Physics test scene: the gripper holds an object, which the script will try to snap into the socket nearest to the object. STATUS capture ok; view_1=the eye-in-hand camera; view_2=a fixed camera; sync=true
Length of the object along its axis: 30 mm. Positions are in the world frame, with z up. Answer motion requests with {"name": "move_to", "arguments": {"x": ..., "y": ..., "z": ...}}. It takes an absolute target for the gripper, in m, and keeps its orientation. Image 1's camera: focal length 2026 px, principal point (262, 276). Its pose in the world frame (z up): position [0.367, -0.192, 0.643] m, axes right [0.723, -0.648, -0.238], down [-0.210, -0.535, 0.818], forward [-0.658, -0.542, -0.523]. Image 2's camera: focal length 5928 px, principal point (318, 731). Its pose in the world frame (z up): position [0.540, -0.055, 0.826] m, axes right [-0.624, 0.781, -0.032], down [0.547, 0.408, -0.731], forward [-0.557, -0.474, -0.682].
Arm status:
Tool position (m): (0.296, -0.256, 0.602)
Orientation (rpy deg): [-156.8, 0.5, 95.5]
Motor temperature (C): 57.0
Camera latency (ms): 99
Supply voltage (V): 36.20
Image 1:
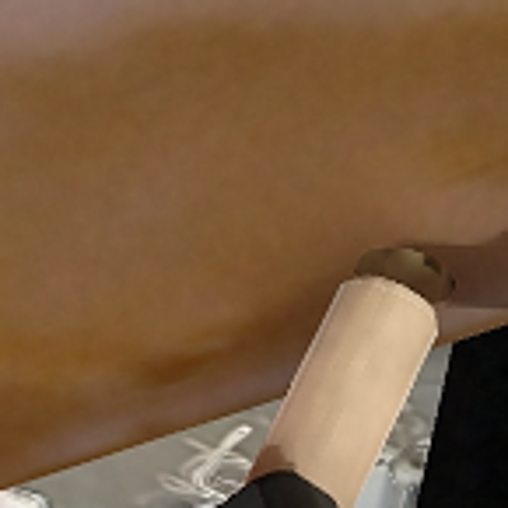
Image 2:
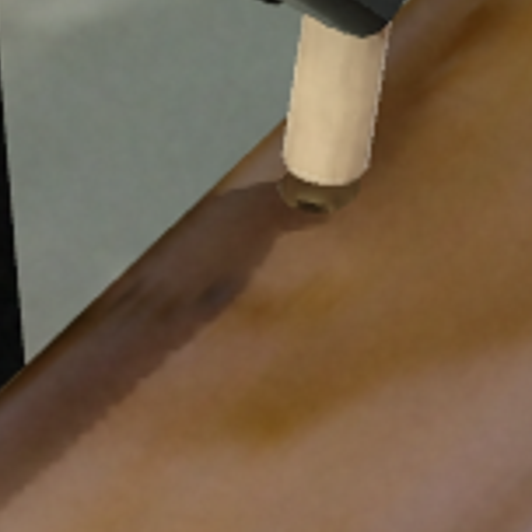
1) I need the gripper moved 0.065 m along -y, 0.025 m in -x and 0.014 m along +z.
{"name": "move_to", "arguments": {"x": 0.271, "y": -0.321, "z": 0.616}}
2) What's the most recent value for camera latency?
99 ms
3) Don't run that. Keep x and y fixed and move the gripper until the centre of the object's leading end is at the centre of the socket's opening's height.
{"name": "move_to", "arguments": {"x": 0.296, "y": -0.256, "z": 0.600}}
